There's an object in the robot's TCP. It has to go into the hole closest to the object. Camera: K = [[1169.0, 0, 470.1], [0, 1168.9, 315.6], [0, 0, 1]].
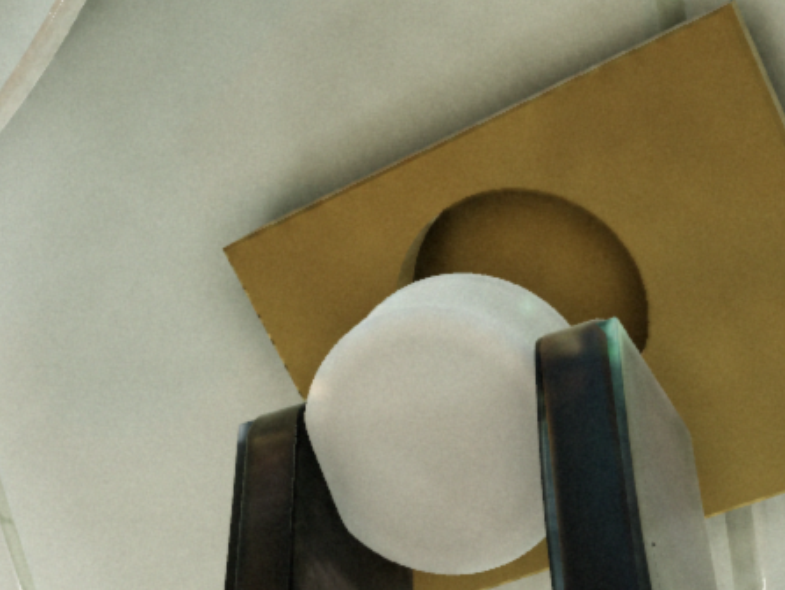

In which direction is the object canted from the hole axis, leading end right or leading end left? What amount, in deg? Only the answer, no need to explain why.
0.1° right
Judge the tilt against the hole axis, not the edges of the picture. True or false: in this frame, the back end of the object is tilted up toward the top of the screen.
True
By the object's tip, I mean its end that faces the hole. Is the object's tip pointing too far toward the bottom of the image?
Yes
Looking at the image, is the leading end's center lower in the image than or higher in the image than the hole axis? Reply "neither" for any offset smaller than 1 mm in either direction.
neither
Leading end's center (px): [469, 402]
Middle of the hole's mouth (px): [518, 315]
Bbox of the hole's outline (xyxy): [395, 188, 648, 434]
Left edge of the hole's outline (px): [394, 306]
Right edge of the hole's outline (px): [648, 325]
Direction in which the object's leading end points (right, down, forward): [0.24, -0.24, 0.94]
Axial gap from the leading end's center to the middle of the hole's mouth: 26.9 mm
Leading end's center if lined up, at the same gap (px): [463, 398]
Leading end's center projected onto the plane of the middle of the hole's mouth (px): [523, 318]
